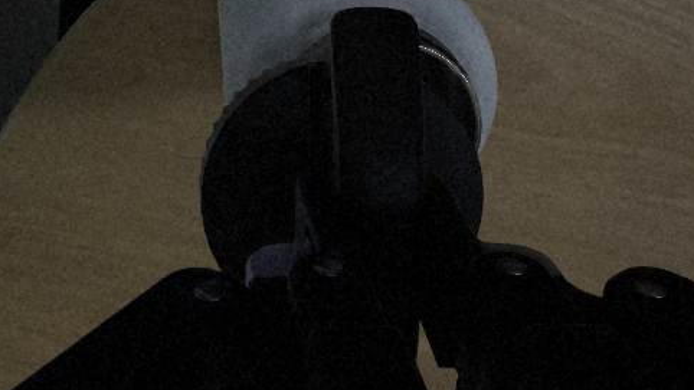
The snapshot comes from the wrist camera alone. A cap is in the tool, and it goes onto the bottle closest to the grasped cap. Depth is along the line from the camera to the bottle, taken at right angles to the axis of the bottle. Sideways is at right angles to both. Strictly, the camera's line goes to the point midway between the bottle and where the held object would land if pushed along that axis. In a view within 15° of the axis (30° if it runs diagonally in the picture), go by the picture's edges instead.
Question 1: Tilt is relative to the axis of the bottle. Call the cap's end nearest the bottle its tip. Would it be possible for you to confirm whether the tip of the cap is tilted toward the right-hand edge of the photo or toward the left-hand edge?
It is tilted toward the left-hand edge.

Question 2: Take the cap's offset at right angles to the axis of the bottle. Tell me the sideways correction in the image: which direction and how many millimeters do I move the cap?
Right, 18.8 mm

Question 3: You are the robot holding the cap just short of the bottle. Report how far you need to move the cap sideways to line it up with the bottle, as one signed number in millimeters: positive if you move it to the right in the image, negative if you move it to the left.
+18.8 mm

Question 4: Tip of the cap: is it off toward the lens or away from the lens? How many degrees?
Away from the lens, 9.5°
